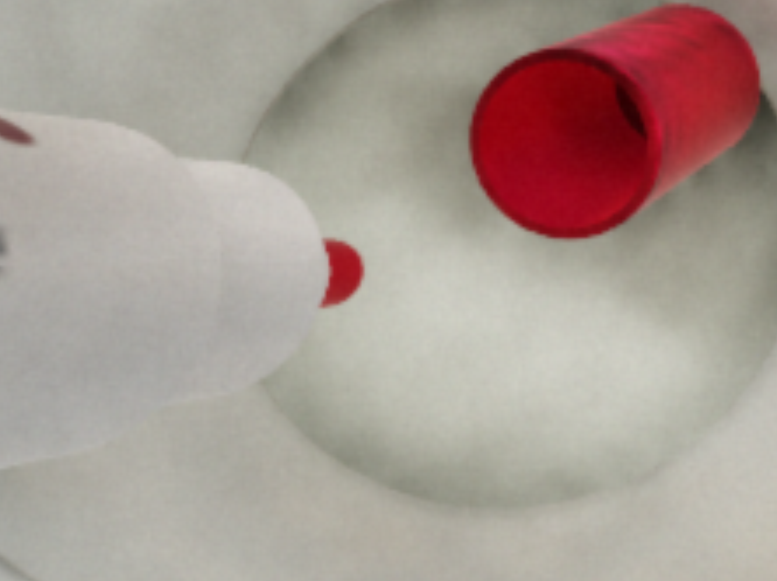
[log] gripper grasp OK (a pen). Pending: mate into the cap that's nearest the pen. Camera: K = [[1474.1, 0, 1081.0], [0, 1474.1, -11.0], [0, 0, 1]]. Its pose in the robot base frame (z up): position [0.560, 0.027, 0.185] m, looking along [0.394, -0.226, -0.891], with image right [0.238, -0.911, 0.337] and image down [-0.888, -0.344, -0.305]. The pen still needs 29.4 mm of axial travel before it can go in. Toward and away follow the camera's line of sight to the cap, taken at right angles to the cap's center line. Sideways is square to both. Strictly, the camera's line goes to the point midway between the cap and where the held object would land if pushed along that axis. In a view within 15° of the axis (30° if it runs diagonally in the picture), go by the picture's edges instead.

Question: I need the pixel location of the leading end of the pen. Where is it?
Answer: [340, 272]
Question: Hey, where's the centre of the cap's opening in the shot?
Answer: [563, 145]
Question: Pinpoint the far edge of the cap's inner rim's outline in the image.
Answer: [490, 183]
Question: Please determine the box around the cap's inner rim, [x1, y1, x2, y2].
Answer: [479, 60, 647, 228]
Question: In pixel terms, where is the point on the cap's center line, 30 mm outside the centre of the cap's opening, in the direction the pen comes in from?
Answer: [365, 248]
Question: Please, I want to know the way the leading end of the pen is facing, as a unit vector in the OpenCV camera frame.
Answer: [0.02, 0.17, 0.99]
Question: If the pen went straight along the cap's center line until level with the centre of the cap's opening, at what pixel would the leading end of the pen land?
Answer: [540, 165]
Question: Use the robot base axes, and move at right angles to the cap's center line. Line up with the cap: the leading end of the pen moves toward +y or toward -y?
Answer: -y
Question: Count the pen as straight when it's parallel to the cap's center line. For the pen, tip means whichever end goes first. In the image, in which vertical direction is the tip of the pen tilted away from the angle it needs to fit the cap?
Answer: Down
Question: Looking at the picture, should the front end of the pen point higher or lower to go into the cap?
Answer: higher
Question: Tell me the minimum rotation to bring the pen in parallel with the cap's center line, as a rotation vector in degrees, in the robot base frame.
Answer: [2, -14, 5]
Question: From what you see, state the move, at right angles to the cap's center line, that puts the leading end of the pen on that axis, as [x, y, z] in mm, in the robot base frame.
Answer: [1.8, -1.1, 1.4]
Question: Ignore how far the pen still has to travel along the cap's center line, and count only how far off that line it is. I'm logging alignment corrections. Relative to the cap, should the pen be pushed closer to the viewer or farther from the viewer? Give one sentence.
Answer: It should be pushed closer to the viewer.
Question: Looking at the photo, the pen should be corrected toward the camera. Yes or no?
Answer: Yes
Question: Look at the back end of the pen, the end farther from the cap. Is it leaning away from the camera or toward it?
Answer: Toward it
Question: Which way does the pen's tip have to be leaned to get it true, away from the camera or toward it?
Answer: Toward
